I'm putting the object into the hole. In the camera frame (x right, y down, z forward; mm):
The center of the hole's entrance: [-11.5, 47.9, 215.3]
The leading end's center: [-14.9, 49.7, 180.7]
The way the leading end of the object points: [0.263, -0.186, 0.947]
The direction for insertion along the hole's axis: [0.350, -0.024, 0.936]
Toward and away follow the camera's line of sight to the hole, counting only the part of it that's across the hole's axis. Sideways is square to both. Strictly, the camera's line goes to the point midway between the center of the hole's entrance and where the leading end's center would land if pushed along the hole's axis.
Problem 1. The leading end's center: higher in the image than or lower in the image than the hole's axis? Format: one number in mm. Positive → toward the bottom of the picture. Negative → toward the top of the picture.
5.7
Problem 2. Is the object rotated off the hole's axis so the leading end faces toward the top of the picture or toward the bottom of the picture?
Up
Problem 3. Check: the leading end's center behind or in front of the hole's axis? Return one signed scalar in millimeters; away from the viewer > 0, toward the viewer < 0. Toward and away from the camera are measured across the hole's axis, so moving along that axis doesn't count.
-7.0
